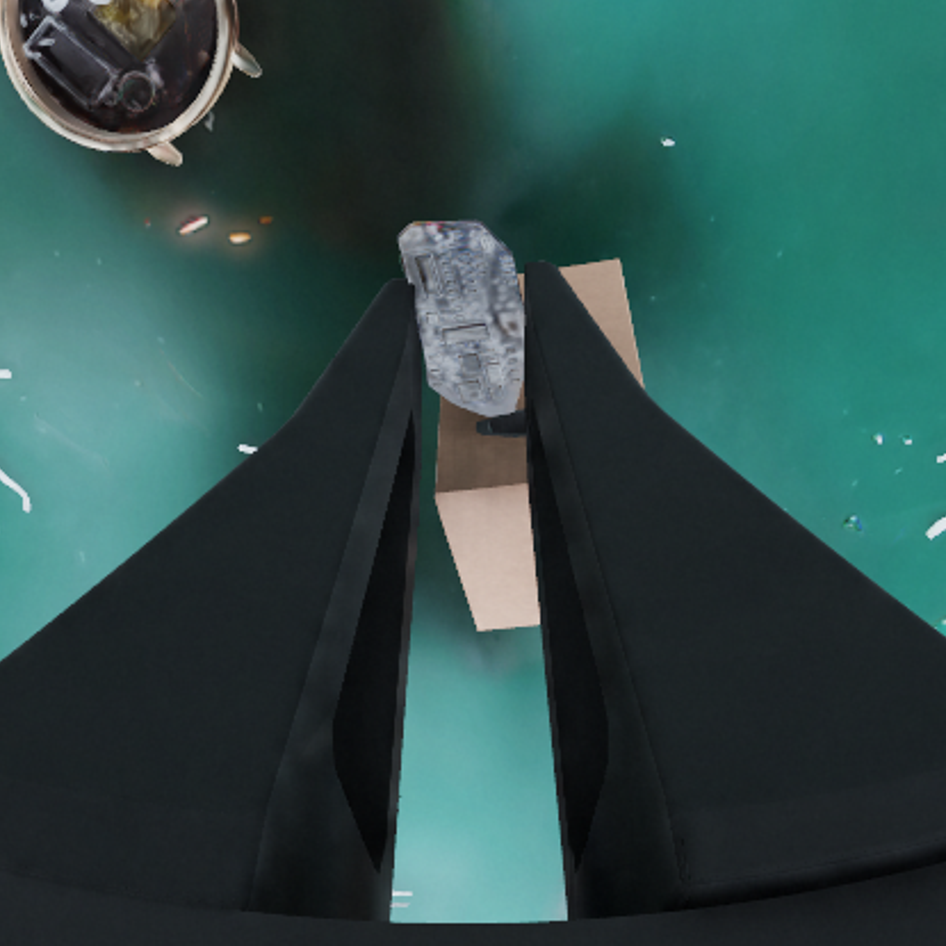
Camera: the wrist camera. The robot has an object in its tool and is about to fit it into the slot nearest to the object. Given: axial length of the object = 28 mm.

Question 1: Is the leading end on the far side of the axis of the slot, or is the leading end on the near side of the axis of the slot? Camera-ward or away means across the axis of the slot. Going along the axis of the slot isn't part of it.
Near side
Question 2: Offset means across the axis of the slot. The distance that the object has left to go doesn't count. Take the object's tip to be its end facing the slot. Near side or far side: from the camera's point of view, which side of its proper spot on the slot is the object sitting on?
Near side
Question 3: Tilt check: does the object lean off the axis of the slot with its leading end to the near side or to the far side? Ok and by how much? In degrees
0.5° to the near side
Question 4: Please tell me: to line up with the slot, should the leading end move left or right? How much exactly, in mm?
6 mm right
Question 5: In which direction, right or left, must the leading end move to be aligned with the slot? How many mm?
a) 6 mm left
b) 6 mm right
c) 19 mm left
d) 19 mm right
b
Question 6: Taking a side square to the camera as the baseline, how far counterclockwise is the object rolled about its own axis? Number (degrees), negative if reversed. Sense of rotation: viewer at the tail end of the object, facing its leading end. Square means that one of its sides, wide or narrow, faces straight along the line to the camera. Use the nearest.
-10.0
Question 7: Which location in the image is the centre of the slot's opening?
(548, 419)
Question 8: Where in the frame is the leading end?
(495, 414)
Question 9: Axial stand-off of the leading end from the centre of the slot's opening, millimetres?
5 mm
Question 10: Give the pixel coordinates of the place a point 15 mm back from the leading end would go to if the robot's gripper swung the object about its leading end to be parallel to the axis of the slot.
(472, 318)
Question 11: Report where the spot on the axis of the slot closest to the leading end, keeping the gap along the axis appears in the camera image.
(542, 393)
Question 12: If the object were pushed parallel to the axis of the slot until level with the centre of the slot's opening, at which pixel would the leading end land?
(502, 439)
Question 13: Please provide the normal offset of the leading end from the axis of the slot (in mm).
6
